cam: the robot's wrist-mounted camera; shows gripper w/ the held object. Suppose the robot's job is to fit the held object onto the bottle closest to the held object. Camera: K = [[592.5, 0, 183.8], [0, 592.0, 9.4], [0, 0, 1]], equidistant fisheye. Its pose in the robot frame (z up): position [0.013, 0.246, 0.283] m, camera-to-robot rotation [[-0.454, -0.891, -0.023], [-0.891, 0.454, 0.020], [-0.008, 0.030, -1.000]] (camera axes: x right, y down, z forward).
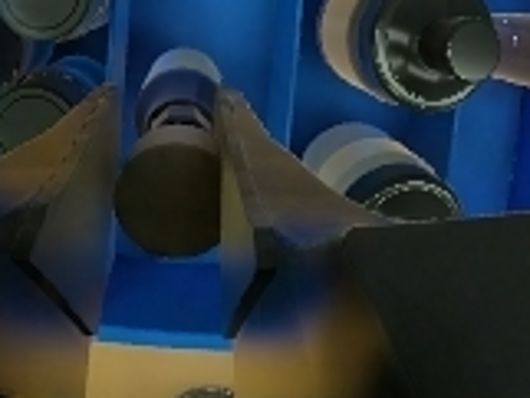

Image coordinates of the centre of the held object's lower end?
(178, 177)
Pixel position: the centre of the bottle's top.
(180, 147)
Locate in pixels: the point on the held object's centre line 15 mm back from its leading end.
(176, 198)
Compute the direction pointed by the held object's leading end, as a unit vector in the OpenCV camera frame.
[0.02, -0.03, 1.00]
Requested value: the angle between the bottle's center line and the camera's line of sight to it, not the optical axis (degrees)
15.0°
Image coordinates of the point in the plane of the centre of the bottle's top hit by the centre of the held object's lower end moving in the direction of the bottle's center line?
(180, 136)
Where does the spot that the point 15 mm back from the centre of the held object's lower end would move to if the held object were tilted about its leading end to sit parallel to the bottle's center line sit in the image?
(177, 198)
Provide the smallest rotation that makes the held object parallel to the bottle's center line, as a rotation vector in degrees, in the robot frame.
[1, 0, 0]
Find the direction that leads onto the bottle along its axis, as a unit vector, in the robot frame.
[0.00, 0.00, -1.00]
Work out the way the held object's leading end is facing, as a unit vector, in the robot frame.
[-0.01, -0.01, -1.00]
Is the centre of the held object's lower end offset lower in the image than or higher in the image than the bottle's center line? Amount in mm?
higher, 3 mm
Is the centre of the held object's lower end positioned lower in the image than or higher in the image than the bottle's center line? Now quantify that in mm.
higher, 3 mm
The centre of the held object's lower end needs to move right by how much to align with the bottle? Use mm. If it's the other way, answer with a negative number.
0
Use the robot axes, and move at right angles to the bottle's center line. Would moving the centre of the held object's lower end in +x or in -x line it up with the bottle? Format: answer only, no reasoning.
-x
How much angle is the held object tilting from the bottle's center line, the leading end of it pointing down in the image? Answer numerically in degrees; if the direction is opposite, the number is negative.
0.1
